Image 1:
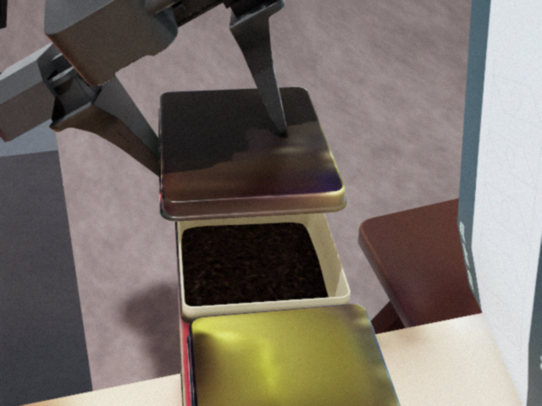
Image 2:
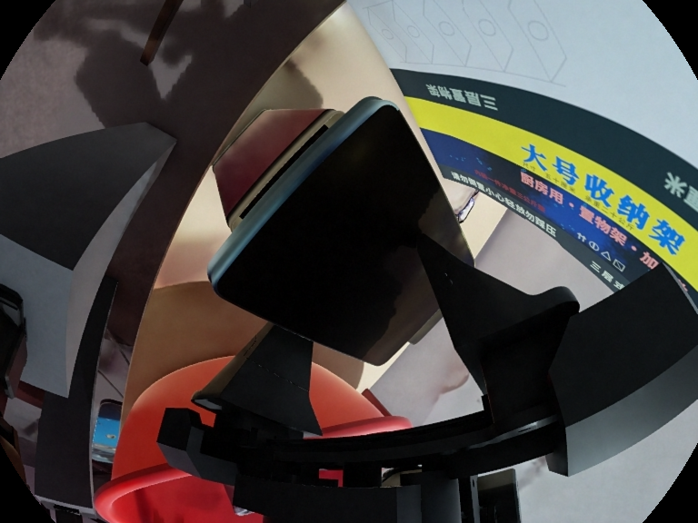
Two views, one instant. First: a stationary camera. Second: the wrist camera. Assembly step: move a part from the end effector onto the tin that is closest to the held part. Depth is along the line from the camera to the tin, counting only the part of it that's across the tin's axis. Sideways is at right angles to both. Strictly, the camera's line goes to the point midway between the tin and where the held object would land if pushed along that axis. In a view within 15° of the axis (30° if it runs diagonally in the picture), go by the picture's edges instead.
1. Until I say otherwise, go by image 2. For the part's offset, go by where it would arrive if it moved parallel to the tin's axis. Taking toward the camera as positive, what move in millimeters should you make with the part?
-11 mm
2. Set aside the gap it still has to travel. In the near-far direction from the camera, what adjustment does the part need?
Move it farther from the camera.
